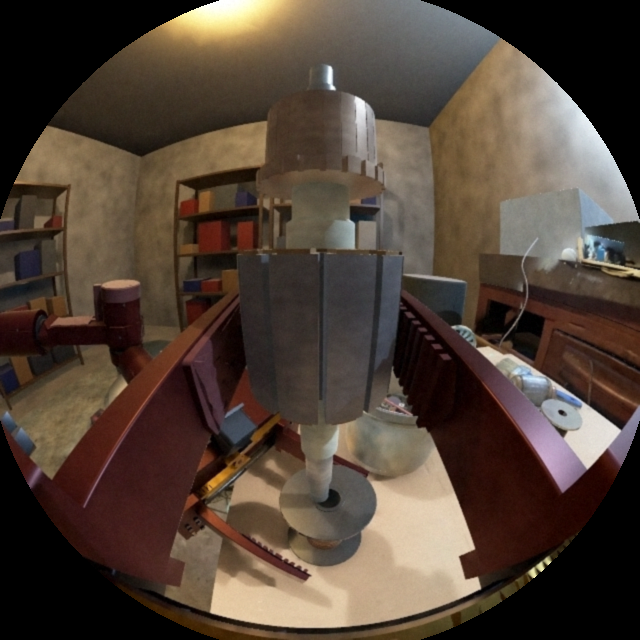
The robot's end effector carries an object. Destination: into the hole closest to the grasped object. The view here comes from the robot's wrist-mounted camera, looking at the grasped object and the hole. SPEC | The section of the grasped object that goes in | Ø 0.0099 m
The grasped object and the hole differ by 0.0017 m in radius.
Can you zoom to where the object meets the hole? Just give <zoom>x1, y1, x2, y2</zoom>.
<zoom>260, 440, 360, 540</zoom>
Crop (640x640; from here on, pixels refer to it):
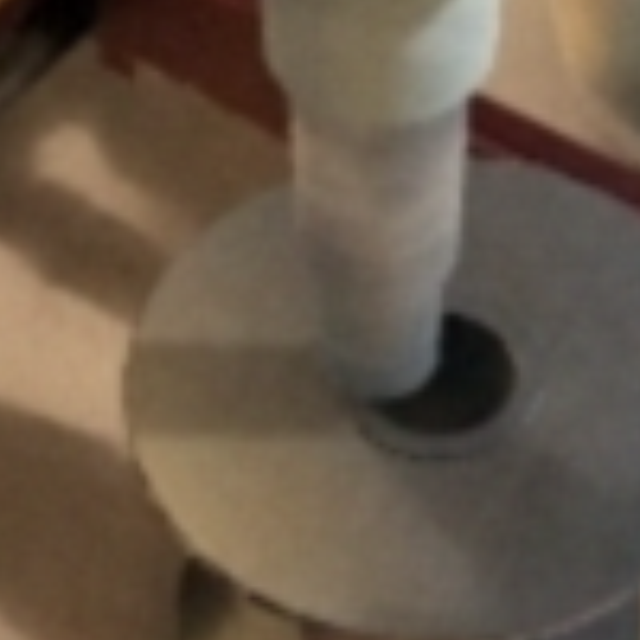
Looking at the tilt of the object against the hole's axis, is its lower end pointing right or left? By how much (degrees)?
1° right
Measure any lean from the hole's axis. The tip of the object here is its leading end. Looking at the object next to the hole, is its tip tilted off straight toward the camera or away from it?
Its tip is tilted off away from the camera.
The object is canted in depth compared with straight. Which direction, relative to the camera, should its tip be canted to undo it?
Toward the camera
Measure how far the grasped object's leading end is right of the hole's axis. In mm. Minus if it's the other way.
-5.2
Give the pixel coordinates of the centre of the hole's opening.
[437, 371]
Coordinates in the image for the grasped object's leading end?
[377, 356]
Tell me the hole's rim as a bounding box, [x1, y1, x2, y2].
[359, 312, 515, 434]
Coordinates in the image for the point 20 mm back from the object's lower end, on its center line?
[378, 239]
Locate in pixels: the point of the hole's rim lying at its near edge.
[434, 434]
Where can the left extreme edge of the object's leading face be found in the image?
[318, 352]
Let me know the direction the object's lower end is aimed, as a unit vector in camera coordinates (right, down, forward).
[-0.01, 0.95, 0.31]
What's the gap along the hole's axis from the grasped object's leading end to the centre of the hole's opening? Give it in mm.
5.6 mm
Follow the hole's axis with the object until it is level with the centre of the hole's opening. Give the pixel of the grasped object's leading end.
[376, 386]
